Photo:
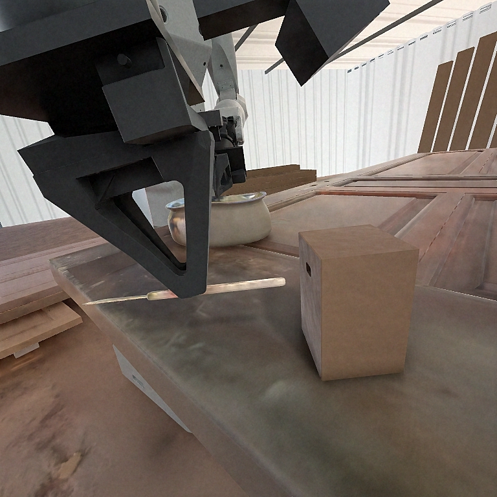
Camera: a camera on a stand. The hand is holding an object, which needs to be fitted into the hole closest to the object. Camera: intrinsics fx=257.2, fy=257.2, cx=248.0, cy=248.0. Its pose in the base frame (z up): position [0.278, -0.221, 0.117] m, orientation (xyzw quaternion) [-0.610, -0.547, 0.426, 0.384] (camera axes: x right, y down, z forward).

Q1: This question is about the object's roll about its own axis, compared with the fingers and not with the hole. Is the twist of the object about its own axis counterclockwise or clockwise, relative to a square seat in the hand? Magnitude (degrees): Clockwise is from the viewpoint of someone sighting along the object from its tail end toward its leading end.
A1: Hard to tell from this view: somewhere between 3° clockwise and 28° counterclockwise. A closer look or another angle would help.
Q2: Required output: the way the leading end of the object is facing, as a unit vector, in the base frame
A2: [0.00, 1.00, 0.00]
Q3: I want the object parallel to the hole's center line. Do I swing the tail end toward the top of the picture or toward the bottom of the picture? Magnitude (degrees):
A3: 0°
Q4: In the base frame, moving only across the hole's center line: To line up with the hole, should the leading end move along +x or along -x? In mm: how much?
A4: -x, 0.2 mm
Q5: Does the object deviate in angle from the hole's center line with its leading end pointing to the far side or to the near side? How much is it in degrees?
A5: 0°
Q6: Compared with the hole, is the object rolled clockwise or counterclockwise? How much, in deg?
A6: Can't tell exactly from this view: somewhere between 13° counterclockwise and 44° counterclockwise. I'd look again from closer, or from another side.
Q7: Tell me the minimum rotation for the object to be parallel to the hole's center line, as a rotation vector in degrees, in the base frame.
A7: [0, 0, 0]
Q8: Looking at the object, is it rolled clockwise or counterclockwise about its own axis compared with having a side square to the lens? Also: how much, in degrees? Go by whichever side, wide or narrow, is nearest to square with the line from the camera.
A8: Can't tell exactly from this view: somewhere between 23° clockwise and 7° counterclockwise. A closer look or another angle would help.
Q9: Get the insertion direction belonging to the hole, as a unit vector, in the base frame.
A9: [0.00, 1.00, 0.00]
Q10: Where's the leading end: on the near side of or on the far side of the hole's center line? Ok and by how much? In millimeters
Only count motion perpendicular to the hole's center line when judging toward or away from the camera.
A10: Hard to tell from this view: probably between 3.0 mm to the near side and 7.0 mm to the far side. A closer look or another angle would help.
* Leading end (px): [285, 281]
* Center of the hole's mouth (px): [308, 269]
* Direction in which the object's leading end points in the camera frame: [0.99, -0.11, 0.00]
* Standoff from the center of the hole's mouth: 13.1 mm
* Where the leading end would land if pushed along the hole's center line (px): [308, 278]
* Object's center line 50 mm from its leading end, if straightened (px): [194, 290]
